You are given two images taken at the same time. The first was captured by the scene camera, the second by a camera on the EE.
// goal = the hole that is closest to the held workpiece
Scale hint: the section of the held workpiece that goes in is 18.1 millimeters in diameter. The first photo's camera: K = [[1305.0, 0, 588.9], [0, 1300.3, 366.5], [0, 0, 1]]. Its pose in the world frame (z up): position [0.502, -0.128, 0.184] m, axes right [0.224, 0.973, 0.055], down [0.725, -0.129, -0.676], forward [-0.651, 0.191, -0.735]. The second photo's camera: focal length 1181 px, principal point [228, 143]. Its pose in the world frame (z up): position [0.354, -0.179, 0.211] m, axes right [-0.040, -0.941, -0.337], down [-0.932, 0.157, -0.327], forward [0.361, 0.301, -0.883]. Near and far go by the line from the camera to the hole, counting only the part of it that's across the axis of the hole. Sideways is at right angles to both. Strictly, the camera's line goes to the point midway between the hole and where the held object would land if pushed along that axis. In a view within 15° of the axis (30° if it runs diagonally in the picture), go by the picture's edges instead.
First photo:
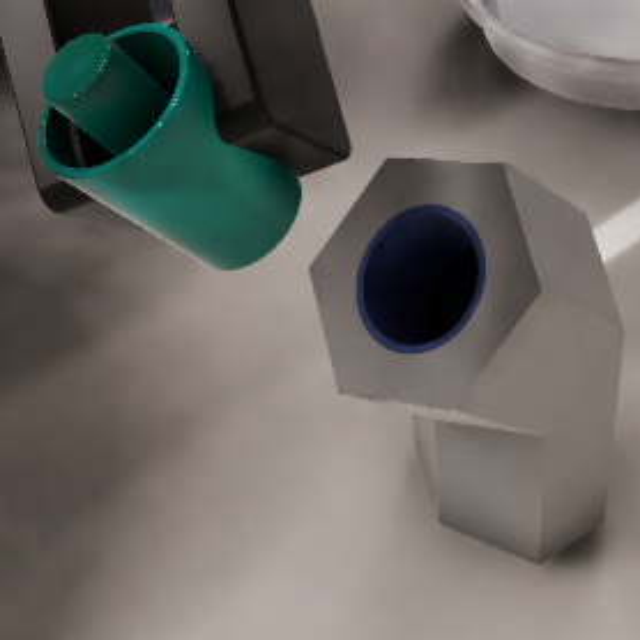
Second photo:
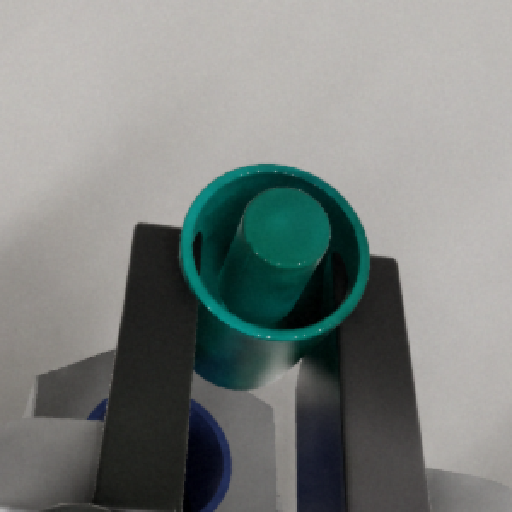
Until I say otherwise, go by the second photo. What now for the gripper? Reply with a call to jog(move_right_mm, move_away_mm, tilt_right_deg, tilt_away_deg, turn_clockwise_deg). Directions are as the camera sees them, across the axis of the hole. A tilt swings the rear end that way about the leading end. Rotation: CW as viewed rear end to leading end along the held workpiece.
jog(-1.9, -0.5, 1, 15, 0)
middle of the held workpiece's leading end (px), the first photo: [247, 215]
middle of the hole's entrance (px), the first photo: [419, 278]
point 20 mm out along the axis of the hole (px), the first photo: [329, 239]
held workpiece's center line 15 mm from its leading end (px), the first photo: [161, 141]
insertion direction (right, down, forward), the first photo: [0.44, 0.18, 0.88]
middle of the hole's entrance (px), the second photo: [156, 455]
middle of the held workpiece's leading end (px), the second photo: [238, 327]
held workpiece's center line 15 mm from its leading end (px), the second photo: [262, 277]
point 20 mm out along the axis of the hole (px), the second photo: [194, 379]
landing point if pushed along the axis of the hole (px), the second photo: [170, 459]
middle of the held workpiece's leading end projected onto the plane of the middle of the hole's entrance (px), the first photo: [407, 282]
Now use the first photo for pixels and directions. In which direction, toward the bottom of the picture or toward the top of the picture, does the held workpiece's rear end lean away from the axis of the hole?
up
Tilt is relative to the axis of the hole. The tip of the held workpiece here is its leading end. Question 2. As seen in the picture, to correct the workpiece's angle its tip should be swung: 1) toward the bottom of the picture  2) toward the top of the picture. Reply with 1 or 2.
2
